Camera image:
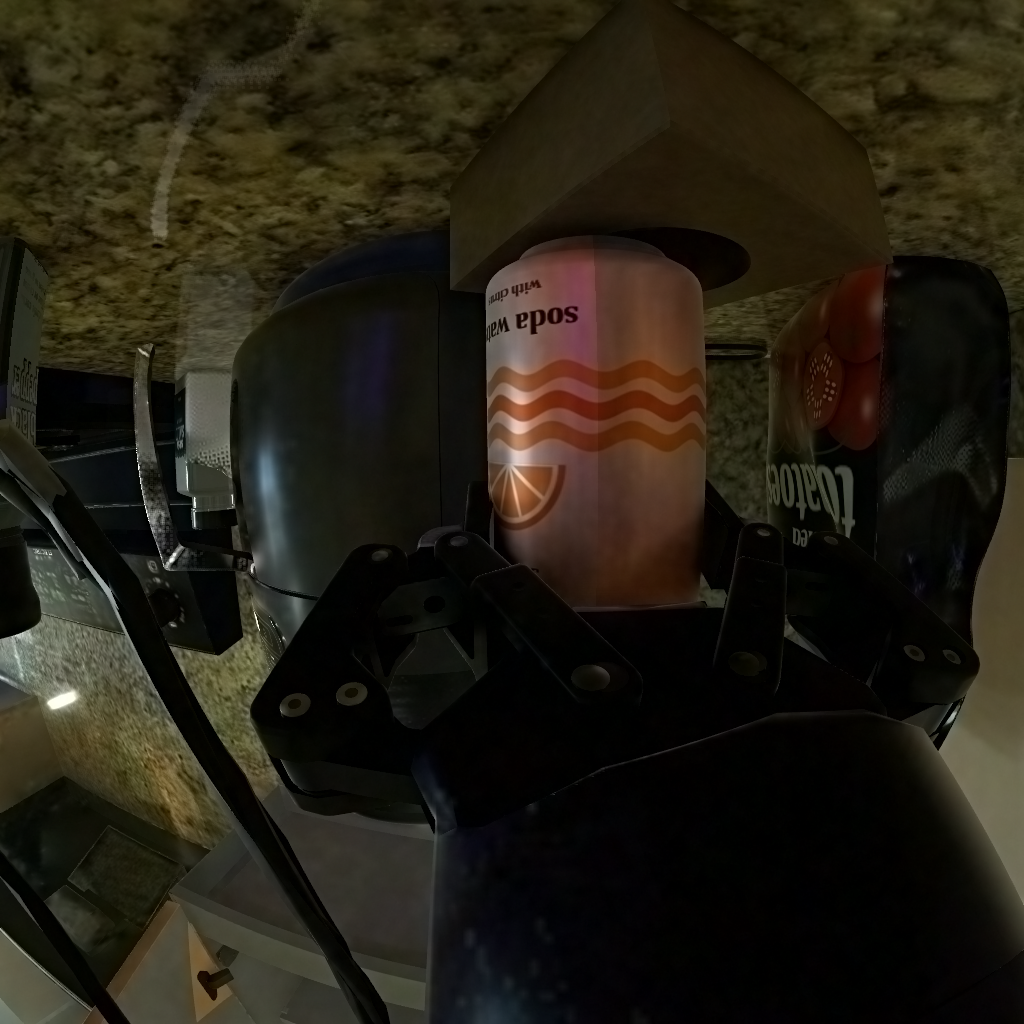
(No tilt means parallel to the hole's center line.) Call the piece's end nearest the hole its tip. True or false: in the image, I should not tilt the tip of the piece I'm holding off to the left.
False
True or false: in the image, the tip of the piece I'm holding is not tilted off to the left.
True
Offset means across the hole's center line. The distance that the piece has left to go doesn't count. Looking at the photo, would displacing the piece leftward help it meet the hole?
No
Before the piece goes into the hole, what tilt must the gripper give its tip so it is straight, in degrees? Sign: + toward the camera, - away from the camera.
-3°
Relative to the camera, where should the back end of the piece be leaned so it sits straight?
Toward the camera
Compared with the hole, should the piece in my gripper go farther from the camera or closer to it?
It should go farther from the camera.
